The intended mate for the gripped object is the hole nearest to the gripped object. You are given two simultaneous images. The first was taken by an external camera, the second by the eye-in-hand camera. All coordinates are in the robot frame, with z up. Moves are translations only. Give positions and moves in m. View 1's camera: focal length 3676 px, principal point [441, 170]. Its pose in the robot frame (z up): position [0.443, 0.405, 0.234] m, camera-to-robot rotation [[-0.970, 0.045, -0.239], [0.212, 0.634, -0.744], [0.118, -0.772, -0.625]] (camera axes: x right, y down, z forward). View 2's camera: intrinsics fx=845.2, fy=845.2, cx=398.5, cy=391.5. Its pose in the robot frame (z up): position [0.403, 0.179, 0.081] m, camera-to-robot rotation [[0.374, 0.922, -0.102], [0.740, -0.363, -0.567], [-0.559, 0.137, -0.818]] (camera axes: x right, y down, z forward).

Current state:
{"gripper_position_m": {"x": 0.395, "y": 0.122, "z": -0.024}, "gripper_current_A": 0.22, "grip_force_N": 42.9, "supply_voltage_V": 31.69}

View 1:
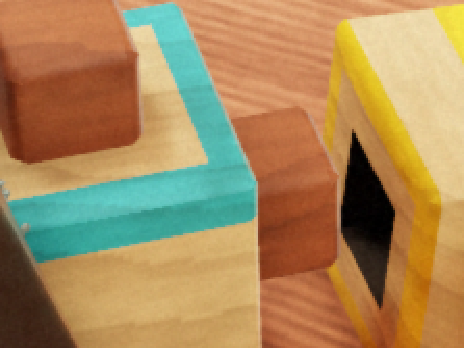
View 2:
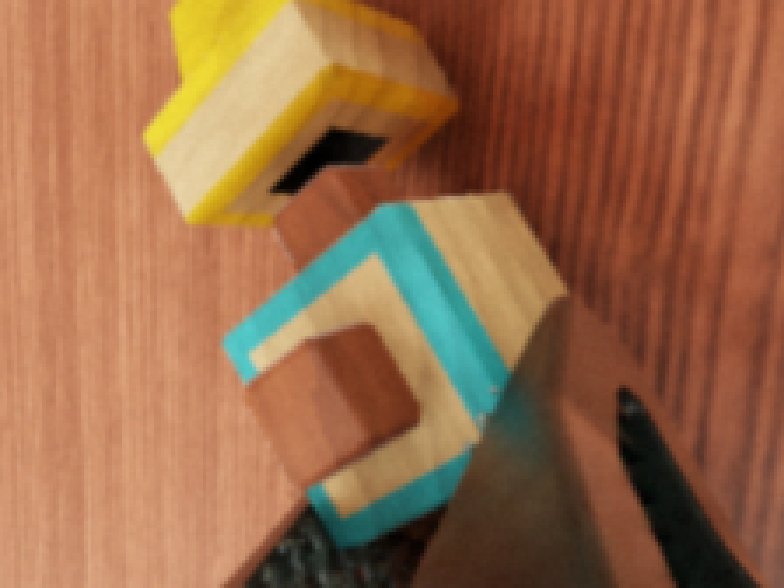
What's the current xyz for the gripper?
{"x": 0.395, "y": 0.122, "z": -0.024}

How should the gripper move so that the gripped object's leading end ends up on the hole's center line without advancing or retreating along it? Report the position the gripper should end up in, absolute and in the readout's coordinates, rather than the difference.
{"x": 0.395, "y": 0.120, "z": -0.031}
